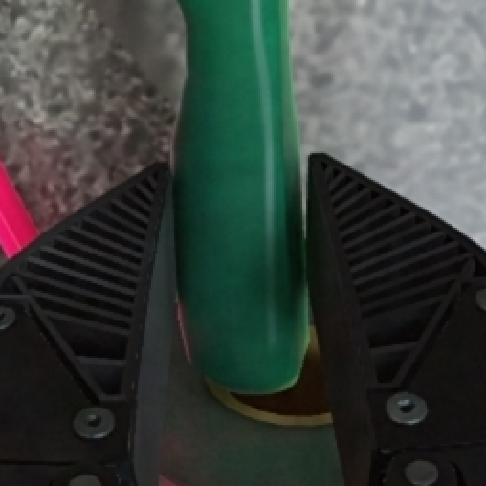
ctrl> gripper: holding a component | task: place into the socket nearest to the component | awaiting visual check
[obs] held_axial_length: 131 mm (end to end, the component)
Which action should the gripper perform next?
Tilt the component's rear end 12° nearer to the camera, pivoting on its leading end. Move the component 7.0 mm to the right and 4.5 mm further from the camera. Then guide it straight in.
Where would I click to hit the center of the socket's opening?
(289, 371)
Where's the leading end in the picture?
(255, 381)
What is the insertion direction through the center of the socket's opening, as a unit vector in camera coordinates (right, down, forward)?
[0.01, 0.90, 0.44]
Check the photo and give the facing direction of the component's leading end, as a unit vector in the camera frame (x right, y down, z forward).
[0.04, 0.97, 0.25]
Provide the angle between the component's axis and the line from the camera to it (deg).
59°
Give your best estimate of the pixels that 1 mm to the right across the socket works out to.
4.8
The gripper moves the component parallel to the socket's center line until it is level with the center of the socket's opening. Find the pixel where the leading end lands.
(256, 387)
